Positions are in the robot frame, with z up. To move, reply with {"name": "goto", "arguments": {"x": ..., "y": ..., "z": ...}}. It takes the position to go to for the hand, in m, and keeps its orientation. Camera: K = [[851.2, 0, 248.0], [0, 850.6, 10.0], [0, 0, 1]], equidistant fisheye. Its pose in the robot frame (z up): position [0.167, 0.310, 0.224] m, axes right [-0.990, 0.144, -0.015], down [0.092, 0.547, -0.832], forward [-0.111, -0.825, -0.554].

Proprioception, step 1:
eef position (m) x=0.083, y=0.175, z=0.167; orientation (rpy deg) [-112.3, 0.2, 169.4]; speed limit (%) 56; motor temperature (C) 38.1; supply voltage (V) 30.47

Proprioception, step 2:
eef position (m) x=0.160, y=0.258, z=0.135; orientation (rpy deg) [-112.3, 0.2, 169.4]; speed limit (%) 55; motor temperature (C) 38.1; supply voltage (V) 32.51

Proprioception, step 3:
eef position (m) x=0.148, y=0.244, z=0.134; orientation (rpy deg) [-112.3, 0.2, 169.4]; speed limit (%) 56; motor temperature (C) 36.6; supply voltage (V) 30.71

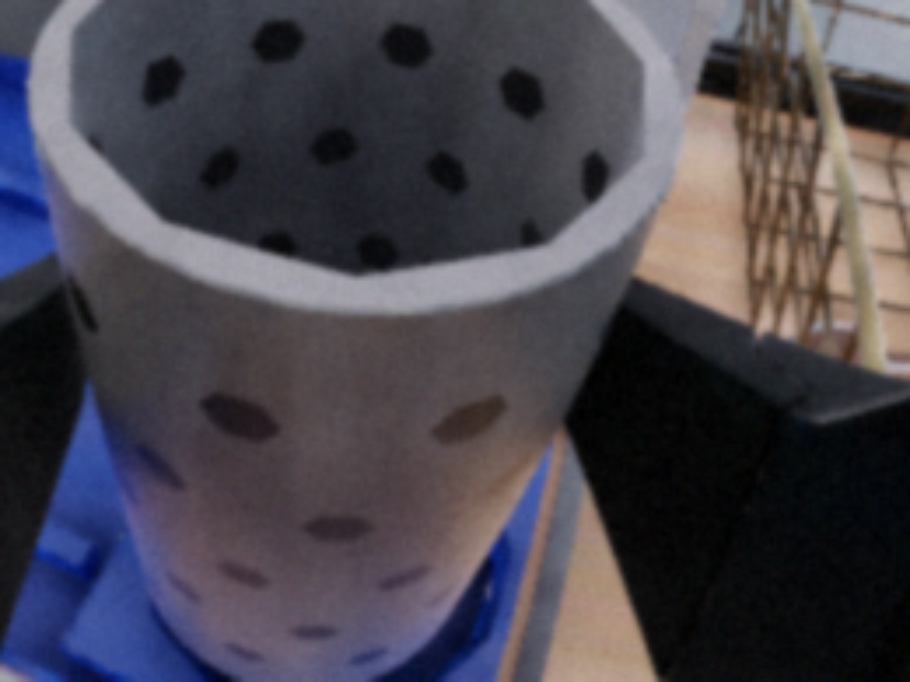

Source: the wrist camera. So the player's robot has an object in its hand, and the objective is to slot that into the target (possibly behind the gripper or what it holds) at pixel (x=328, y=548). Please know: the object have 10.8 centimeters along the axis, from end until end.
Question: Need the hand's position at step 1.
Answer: x=0.083, y=0.175, z=0.167
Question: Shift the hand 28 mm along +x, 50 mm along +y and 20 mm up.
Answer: {"name": "goto", "arguments": {"x": 0.176, "y": 0.294, "z": 0.154}}
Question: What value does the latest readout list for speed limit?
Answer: 56%
